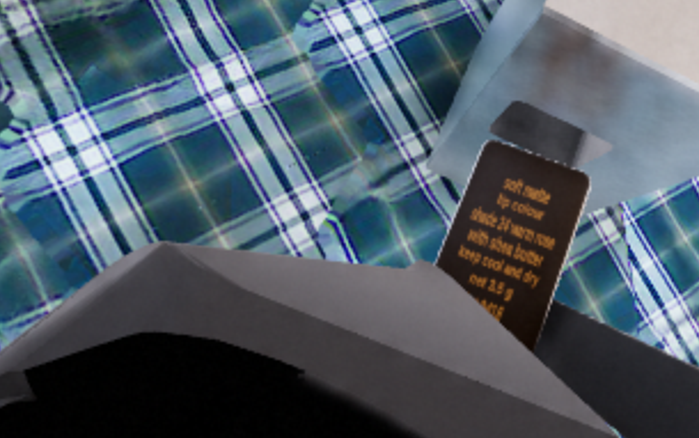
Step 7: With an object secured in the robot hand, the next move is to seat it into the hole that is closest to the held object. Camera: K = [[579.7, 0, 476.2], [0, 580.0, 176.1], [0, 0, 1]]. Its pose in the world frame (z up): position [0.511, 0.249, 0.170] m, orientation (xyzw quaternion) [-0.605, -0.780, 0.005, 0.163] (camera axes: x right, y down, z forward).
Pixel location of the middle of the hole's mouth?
(546, 138)
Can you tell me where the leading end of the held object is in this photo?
(535, 169)
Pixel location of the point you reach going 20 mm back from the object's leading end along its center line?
(495, 273)
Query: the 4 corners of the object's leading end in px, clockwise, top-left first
(487, 132), (595, 172), (575, 200), (484, 166)
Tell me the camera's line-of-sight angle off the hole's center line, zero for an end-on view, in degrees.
67.5°
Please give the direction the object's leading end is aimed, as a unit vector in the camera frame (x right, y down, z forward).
[0.36, -0.89, 0.27]
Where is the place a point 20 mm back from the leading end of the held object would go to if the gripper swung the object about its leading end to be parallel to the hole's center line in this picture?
(496, 273)
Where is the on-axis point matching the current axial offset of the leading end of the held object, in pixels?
(533, 175)
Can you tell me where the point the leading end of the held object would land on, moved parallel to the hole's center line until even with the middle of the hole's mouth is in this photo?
(549, 130)
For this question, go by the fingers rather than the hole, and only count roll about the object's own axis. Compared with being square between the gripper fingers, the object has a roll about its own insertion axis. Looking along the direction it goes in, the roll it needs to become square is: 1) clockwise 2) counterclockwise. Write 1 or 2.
1
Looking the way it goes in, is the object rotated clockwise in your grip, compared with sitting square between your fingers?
No
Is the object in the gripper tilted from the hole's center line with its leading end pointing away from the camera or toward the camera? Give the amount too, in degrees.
Toward, 1.1°
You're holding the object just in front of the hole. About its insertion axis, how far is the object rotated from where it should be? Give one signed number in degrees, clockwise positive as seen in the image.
-14.2°
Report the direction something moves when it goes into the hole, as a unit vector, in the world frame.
[-0.99, 0.15, 0.00]
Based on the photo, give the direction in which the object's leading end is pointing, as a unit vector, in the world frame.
[-0.99, 0.15, 0.02]
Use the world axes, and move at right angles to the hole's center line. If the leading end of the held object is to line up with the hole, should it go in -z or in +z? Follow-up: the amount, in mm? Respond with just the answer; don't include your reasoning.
-z, 4 mm
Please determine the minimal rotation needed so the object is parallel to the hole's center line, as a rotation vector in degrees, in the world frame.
[0, -1, 0]
